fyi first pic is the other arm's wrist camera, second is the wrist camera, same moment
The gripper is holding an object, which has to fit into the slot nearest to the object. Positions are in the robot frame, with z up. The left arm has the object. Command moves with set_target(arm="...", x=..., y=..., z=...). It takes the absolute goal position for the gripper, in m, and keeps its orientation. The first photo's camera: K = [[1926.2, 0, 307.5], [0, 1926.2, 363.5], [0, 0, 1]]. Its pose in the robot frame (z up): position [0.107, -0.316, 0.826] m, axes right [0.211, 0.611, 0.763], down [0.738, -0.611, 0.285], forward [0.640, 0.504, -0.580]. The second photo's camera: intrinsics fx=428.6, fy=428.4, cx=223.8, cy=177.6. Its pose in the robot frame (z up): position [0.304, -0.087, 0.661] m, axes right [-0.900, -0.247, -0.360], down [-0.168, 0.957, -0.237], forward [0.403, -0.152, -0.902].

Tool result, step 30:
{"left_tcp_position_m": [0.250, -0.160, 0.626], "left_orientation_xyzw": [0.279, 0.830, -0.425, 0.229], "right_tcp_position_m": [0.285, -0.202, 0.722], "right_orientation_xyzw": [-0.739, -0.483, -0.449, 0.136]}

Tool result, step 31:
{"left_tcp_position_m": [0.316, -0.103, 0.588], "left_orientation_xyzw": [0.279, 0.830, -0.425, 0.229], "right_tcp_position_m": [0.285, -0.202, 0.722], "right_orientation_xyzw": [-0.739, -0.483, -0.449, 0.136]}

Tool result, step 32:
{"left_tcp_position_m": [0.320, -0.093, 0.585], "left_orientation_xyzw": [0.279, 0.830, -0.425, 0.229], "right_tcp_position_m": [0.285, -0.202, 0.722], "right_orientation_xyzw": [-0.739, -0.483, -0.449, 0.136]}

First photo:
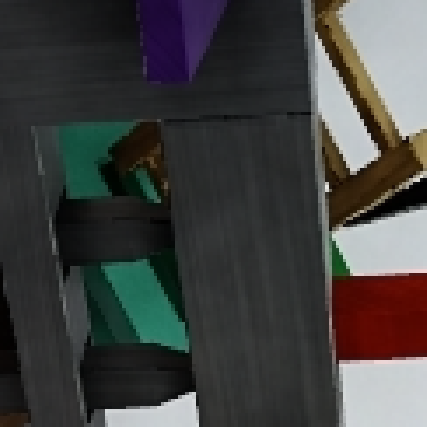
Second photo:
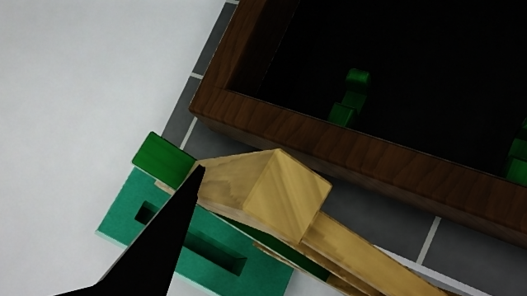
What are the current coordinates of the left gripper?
[0.320, -0.093, 0.585]

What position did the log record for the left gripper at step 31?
[0.316, -0.103, 0.588]
